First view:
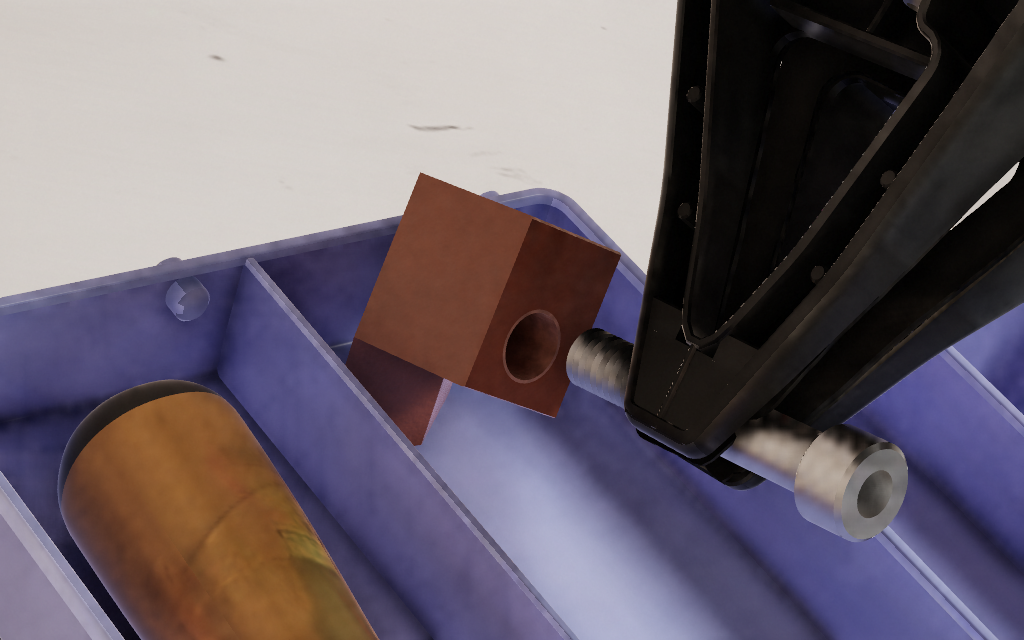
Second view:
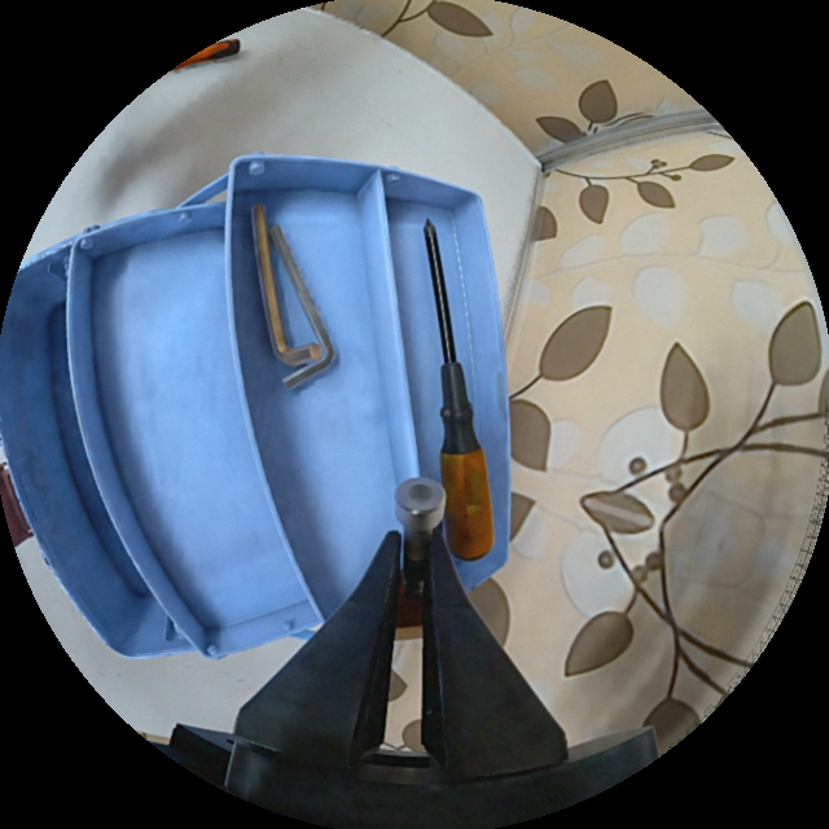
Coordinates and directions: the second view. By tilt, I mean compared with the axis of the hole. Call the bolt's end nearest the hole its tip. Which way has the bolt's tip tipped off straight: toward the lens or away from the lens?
Toward the lens, by 2°.
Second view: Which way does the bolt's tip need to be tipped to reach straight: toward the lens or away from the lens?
Away from the lens, by 2°.
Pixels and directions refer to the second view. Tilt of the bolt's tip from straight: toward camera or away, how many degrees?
Toward, 2°
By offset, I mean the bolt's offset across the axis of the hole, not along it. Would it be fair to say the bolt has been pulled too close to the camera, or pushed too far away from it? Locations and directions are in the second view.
pulled
